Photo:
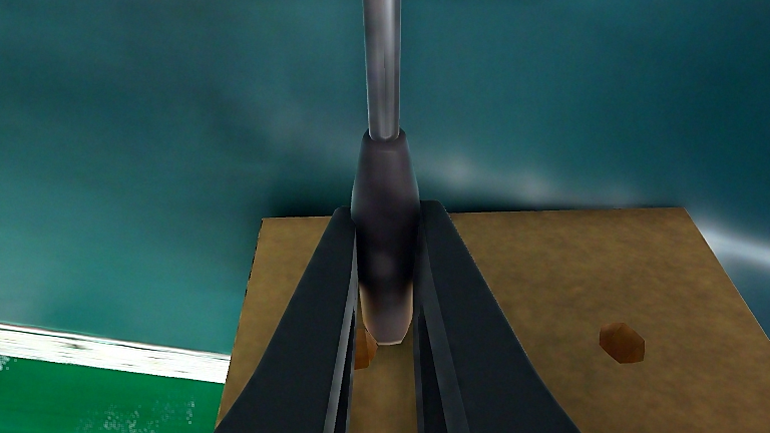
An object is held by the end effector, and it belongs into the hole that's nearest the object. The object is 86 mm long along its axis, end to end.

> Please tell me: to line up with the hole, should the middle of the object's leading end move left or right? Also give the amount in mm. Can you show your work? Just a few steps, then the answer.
Leading end at (387, 328), hole at (354, 348)
Gap along the axis ≈ 11.0 mm
Pushed straight in, it lands at (388, 349)
Its miss has a component of 33.8 px right
Scale that way ≈ 4.23 px/mm
Offset = 33.8 / 4.23 = 8.0 mm
Answer: left, 8.0 mm
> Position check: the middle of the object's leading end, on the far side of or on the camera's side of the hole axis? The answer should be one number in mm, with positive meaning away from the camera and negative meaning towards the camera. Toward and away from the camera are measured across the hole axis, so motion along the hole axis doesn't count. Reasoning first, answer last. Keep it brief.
Leading end at (387, 328), hole at (354, 348)
Gap along the axis ≈ 11.0 mm
Pushed straight in, it lands at (388, 349)
Its miss has a component of 4.9 px towards the camera
Scale that way ≈ 4.04 px/mm
Offset = 4.9 / 4.04 = 1.2 mm
Answer: -1.2
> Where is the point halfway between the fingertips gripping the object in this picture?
(386, 224)
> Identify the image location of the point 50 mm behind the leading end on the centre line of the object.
(385, 152)
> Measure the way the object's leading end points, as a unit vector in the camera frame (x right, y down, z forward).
[0.01, 0.65, 0.76]
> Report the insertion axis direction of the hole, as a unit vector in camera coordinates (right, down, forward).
[0.02, 0.65, 0.76]
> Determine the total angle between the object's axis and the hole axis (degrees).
1°
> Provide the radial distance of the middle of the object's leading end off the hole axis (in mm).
8.1 mm
